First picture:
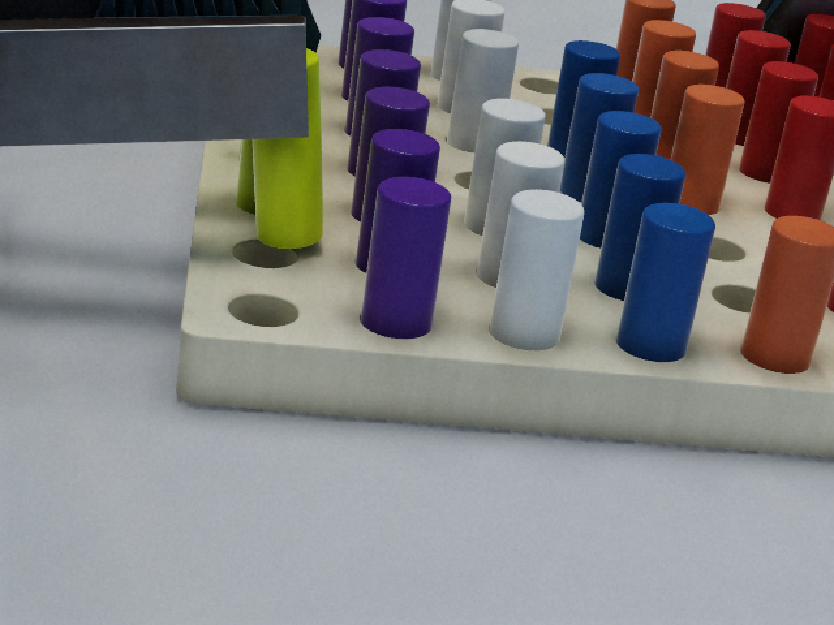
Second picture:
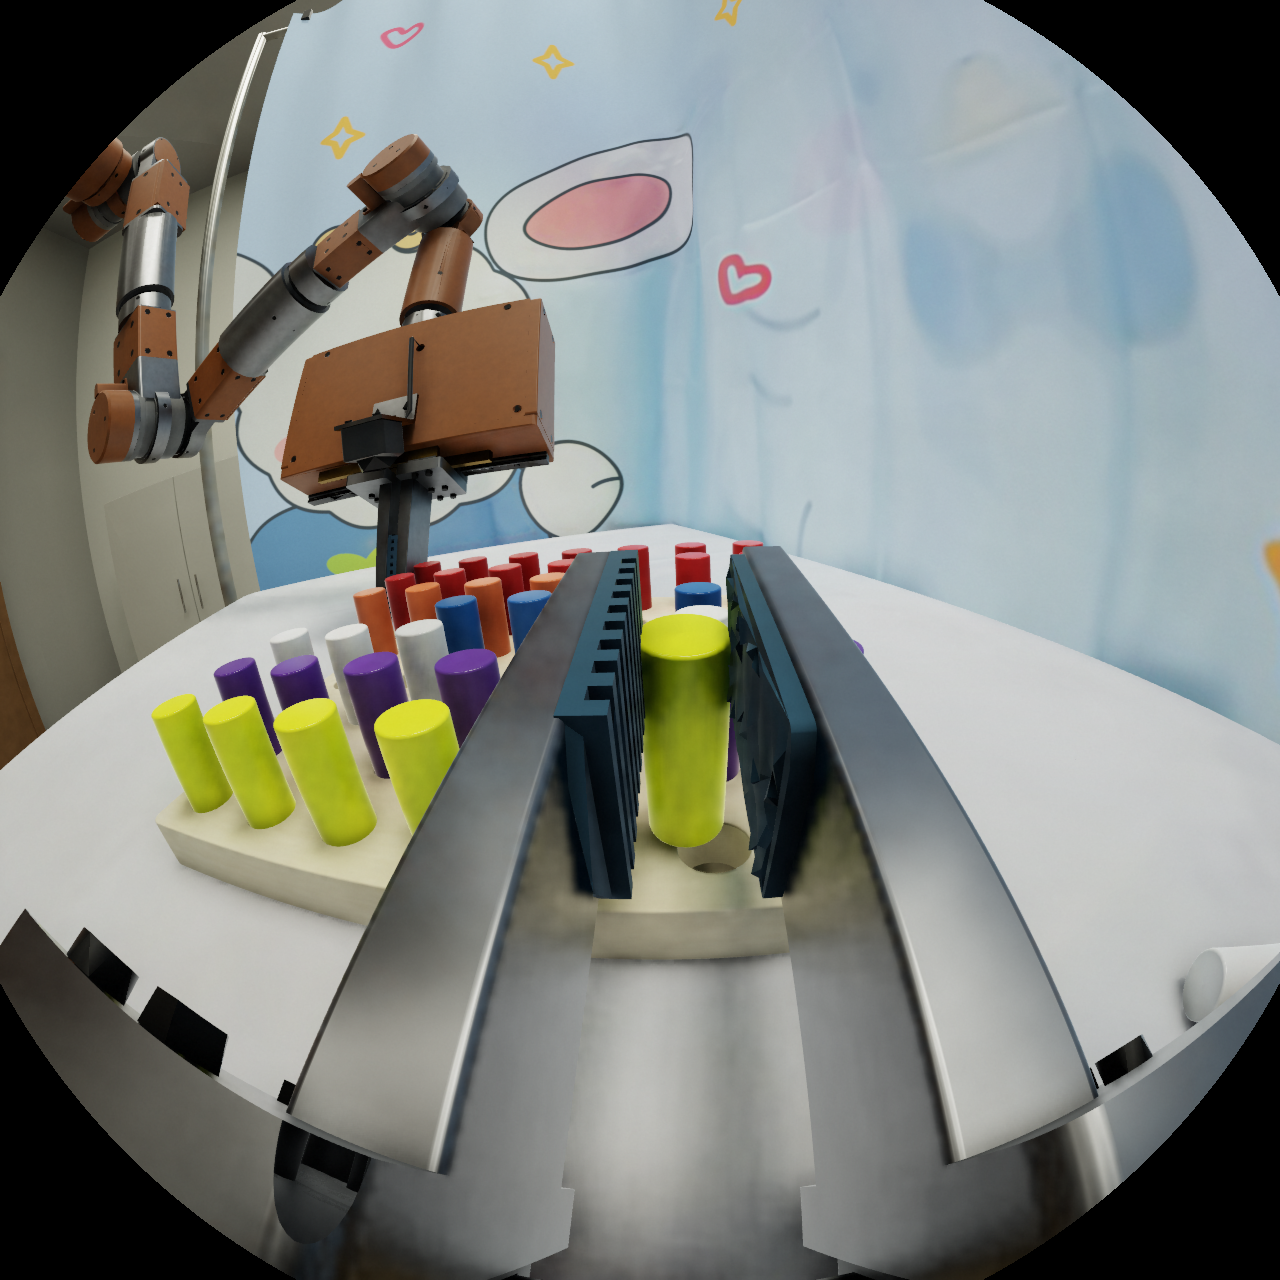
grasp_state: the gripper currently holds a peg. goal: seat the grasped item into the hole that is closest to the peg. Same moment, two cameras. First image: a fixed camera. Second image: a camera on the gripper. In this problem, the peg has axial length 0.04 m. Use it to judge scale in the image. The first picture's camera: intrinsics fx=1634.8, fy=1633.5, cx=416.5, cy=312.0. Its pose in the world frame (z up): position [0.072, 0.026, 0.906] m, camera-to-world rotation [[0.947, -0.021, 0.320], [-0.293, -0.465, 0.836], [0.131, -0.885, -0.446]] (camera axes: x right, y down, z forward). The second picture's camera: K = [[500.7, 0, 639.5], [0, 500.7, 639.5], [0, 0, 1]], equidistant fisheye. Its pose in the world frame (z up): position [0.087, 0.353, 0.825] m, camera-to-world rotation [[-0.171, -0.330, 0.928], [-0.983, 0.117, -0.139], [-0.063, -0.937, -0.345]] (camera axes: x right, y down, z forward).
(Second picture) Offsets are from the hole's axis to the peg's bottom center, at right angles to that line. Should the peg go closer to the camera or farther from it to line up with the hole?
Closer
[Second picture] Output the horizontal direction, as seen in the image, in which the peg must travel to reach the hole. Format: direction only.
right
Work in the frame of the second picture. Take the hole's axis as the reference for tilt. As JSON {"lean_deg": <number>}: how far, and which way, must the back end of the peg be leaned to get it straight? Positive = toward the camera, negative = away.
{"lean_deg": -7}
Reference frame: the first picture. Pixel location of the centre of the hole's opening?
[265, 253]
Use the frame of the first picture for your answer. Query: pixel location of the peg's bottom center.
[290, 235]
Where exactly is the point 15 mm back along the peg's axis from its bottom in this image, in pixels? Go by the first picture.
[288, 171]
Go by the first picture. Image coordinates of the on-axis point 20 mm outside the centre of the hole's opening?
[274, 166]
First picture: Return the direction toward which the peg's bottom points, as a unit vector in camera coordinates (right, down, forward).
[0.00, 0.89, 0.46]
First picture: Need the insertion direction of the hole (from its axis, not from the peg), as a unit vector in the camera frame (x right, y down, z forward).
[-0.13, 0.89, 0.45]
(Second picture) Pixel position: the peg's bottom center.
[686, 820]
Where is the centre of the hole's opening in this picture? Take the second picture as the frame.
[714, 845]
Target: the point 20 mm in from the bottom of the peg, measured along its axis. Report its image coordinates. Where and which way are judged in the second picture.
[685, 741]
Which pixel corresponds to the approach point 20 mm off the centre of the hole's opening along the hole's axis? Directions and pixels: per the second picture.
[716, 758]
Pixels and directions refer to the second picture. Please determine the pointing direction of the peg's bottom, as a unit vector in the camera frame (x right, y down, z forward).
[0.06, 0.88, 0.46]
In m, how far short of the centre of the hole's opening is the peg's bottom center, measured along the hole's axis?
0.0023 m
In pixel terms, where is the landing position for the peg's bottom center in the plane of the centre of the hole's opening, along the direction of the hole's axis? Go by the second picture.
[686, 828]
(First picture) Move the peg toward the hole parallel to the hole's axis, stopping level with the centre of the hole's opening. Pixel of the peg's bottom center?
[289, 245]
